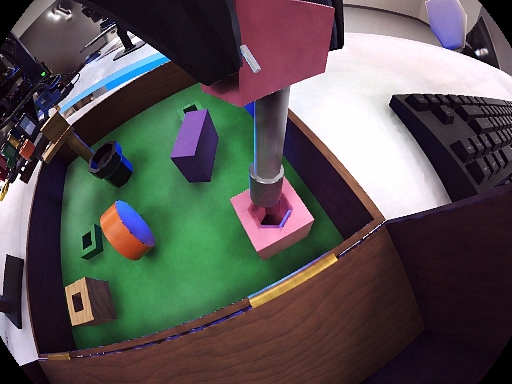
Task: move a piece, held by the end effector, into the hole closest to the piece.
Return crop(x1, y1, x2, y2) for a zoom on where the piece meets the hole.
crop(190, 90, 380, 280)
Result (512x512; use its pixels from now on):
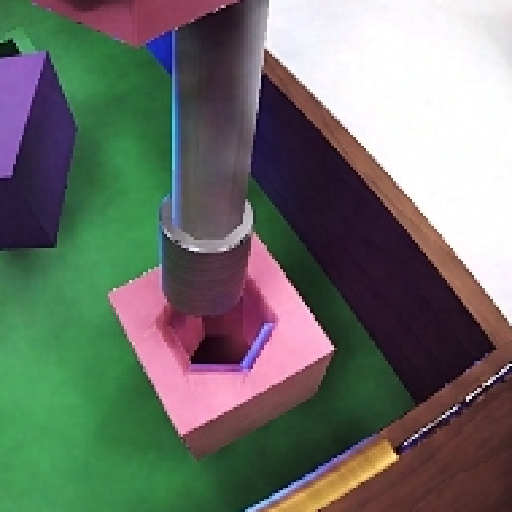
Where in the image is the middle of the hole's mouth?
(216, 320)
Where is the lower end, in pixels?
(202, 283)
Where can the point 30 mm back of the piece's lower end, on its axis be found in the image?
(214, 101)
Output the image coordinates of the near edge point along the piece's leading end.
(209, 318)
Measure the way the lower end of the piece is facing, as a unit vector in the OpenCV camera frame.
[0.00, 0.60, 0.80]
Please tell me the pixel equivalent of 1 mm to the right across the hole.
6.6
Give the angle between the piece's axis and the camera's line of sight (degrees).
36 deg
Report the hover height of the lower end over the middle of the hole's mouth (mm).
8.8 mm
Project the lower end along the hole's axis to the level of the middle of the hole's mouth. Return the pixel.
(207, 309)
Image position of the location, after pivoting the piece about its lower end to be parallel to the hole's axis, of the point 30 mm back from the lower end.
(174, 137)
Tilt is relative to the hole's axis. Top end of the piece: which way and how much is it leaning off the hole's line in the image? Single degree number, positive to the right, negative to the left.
8°
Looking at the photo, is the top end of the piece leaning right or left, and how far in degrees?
Right, 8°
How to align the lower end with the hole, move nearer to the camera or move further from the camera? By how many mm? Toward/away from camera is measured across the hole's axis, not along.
nearer, 2.0 mm
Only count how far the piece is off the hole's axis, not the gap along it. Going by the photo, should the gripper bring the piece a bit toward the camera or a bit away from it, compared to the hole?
A bit toward the camera, 2.0 mm.
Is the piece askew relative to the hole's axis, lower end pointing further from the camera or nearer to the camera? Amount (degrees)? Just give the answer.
nearer, 9 deg
